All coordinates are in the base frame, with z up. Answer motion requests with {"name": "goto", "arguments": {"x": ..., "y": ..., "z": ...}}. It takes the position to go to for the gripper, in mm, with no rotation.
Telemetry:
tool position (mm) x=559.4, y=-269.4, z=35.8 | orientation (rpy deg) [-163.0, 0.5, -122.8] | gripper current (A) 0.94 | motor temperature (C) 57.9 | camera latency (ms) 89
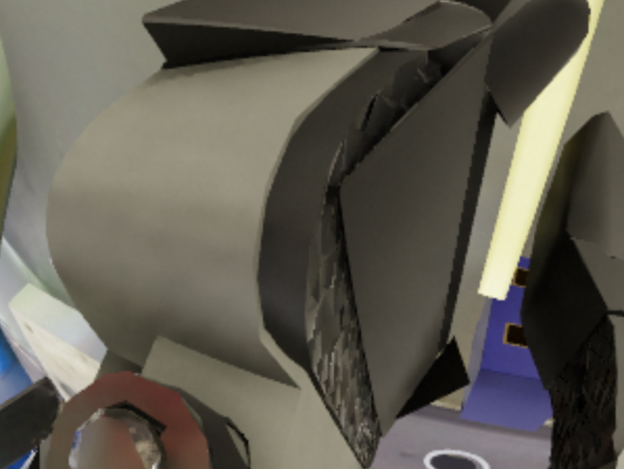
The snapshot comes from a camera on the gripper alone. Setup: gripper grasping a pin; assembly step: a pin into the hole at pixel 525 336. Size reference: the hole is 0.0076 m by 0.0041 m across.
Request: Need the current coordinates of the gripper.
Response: x=559.4, y=-269.4, z=35.8

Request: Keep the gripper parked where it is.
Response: {"name": "goto", "arguments": {"x": 559.4, "y": -269.4, "z": 35.8}}
